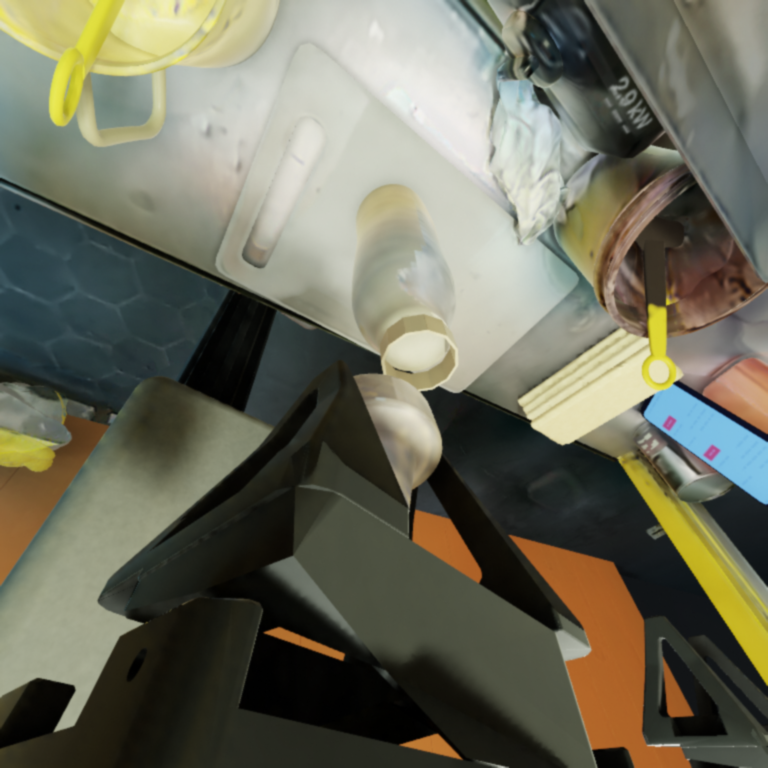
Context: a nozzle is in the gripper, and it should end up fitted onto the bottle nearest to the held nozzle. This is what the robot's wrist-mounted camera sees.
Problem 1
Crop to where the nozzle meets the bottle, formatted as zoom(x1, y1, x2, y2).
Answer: zoom(200, 230, 510, 540)
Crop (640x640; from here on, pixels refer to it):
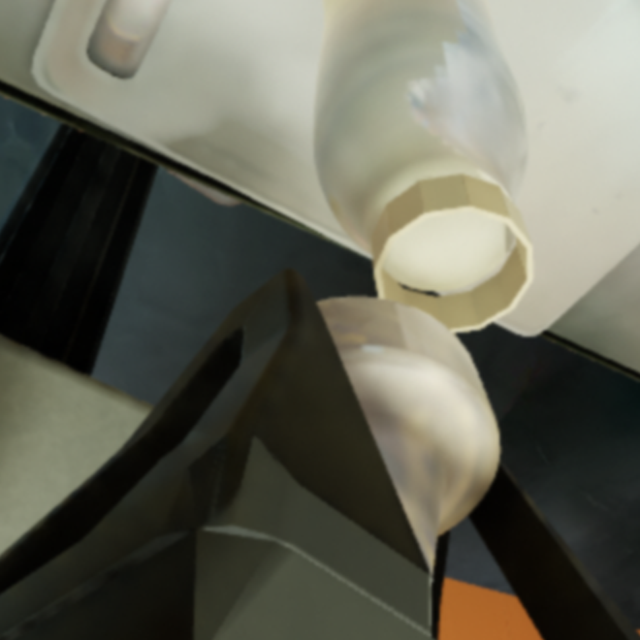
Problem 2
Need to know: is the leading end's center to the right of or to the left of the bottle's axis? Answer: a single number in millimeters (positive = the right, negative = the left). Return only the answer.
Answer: -23.1
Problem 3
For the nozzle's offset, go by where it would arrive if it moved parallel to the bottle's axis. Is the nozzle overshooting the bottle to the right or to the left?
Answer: left
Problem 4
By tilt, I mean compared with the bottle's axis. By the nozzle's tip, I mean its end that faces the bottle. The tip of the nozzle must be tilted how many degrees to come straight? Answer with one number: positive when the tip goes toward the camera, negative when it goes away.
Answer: +9°
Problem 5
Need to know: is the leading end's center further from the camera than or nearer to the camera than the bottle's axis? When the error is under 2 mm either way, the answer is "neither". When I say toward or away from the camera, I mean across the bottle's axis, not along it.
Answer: Nearer
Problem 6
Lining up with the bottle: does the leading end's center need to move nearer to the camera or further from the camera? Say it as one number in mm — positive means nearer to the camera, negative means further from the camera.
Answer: -17.3
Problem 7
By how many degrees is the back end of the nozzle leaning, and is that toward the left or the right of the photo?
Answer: 3°, toward the right.
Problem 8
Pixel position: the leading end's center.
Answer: (356, 398)
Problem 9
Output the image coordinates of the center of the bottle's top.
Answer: (454, 275)
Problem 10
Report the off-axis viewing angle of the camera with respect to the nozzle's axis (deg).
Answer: 38
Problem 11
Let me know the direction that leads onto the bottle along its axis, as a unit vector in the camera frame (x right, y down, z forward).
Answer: [-0.06, -0.66, 0.75]
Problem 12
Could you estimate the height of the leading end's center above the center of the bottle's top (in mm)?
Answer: 51.9
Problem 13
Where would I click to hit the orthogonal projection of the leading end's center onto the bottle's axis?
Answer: (490, 443)
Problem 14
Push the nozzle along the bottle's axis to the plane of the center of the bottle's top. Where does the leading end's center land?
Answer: (348, 229)
